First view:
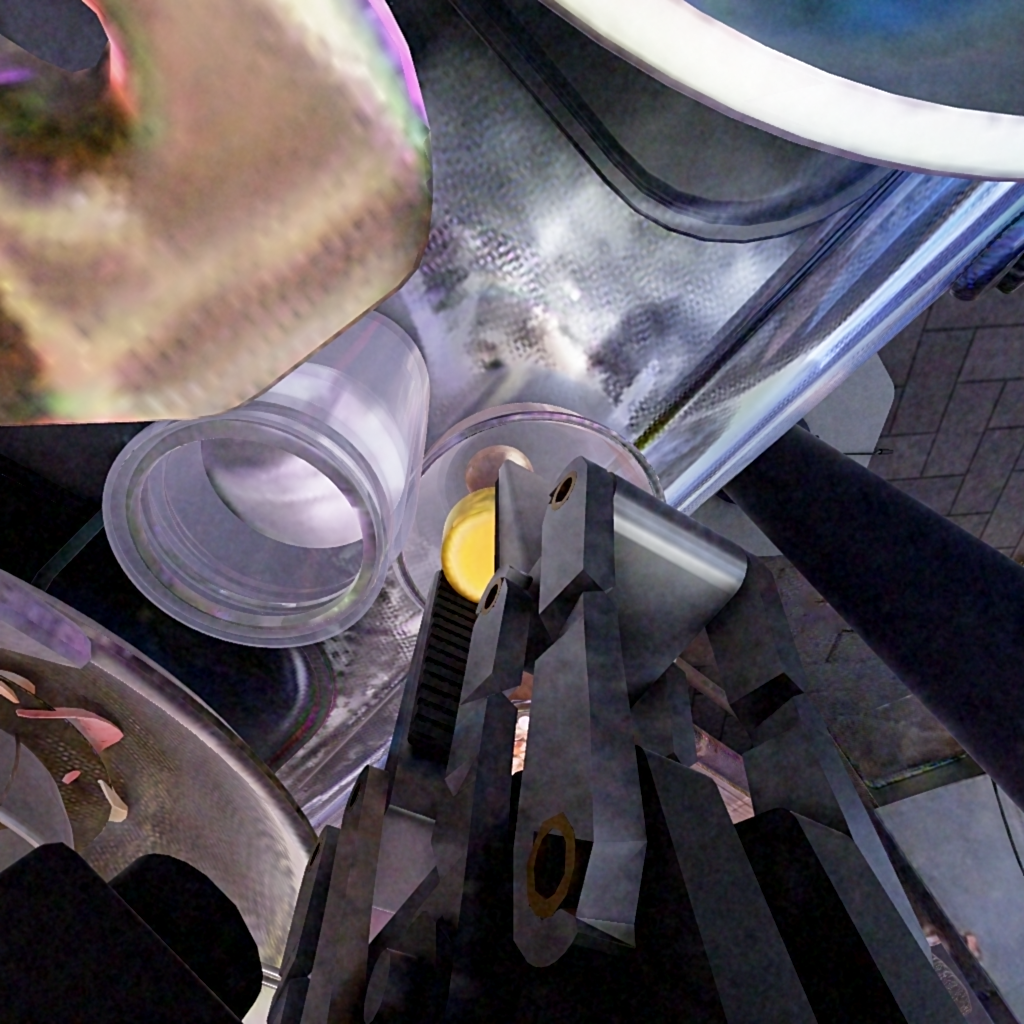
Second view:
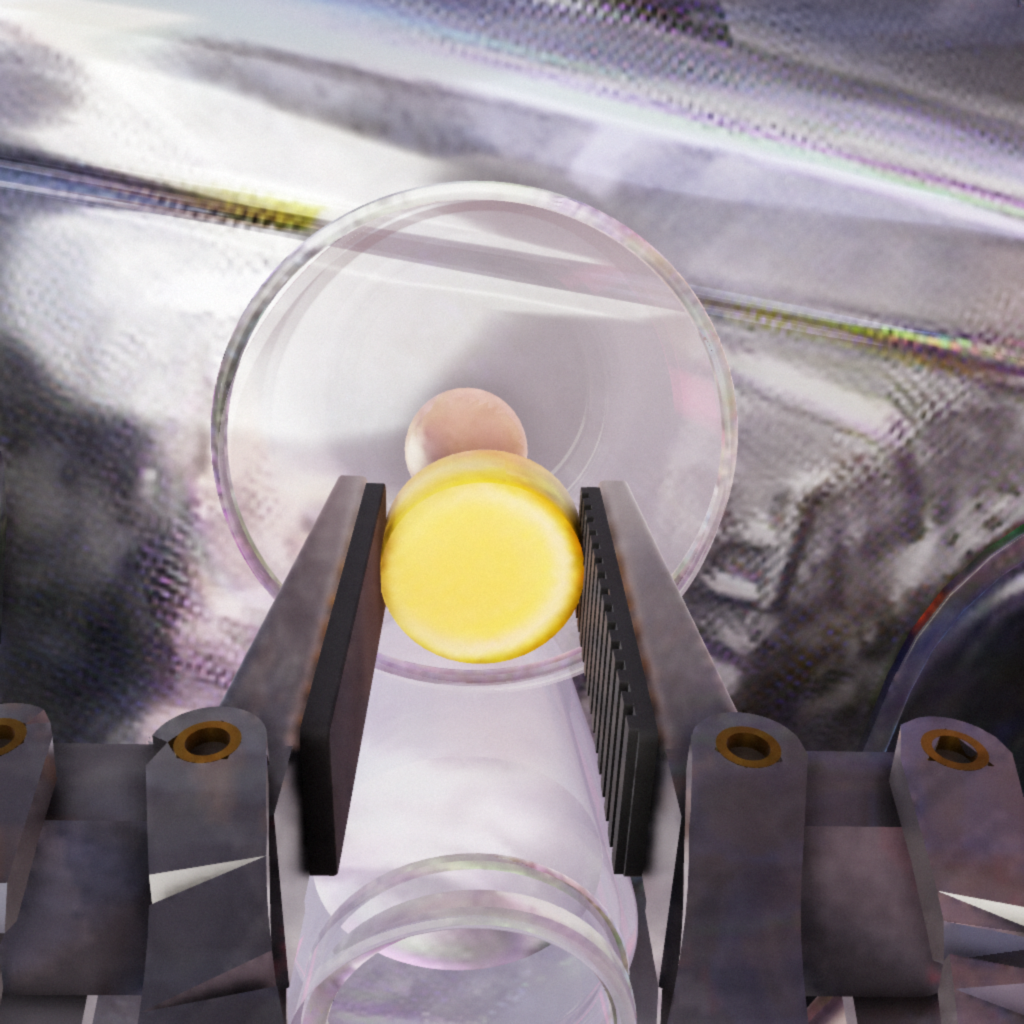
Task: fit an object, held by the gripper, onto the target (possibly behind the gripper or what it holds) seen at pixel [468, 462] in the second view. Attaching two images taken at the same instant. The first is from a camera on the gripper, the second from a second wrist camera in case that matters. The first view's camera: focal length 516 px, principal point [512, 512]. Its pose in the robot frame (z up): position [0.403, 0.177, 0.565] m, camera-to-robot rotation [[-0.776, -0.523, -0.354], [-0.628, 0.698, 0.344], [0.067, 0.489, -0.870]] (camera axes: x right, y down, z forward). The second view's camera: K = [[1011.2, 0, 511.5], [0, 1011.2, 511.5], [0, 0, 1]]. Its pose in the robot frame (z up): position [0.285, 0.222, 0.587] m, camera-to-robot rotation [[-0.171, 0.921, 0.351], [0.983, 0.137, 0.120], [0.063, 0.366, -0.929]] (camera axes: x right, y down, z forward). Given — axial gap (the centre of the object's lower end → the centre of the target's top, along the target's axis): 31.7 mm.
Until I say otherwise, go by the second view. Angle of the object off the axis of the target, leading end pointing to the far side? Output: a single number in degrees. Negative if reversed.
-1

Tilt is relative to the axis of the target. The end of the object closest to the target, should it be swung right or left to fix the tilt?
It should be swung left.

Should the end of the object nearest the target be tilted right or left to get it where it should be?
left

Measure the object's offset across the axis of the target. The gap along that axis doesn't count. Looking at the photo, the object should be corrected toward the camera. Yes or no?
Yes

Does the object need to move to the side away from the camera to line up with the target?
No

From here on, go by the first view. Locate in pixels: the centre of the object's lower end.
[495, 535]

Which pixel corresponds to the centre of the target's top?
[500, 487]

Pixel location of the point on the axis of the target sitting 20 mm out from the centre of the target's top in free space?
[503, 515]

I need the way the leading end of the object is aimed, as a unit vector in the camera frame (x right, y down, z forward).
[-0.08, -0.44, 0.90]

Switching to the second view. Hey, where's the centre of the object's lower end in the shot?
[482, 537]

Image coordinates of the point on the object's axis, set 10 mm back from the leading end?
[481, 563]

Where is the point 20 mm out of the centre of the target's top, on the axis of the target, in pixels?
[471, 499]

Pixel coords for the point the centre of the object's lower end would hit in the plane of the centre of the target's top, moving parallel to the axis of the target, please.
[476, 474]

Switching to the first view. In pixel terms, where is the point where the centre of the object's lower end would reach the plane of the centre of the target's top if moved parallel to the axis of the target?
[492, 487]
